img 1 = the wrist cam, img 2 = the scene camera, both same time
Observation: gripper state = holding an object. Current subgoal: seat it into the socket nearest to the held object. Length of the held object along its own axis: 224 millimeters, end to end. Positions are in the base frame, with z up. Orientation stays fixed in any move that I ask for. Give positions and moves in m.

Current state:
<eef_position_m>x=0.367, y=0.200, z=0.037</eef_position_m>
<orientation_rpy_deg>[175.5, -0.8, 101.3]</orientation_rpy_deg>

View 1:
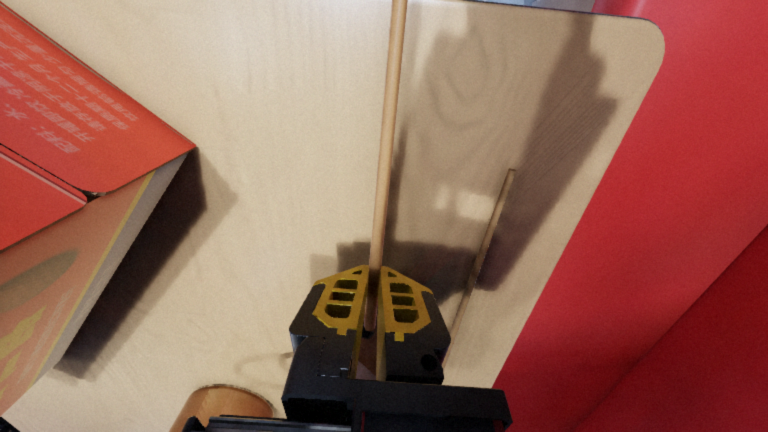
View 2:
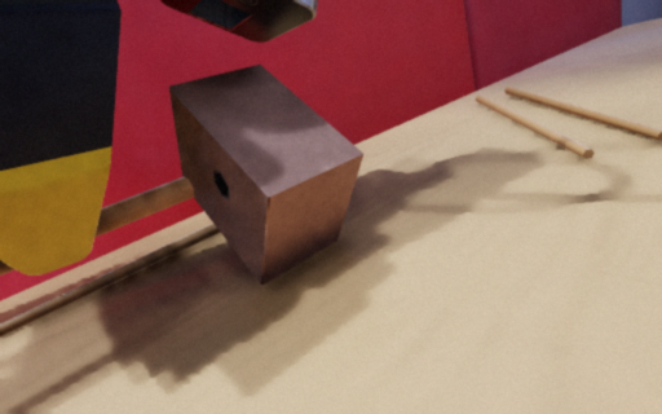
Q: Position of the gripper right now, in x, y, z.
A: x=0.367, y=0.200, z=0.037
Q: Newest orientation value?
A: [175.5, -0.8, 101.3]
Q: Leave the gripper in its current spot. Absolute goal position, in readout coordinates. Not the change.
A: x=0.367, y=0.200, z=0.037
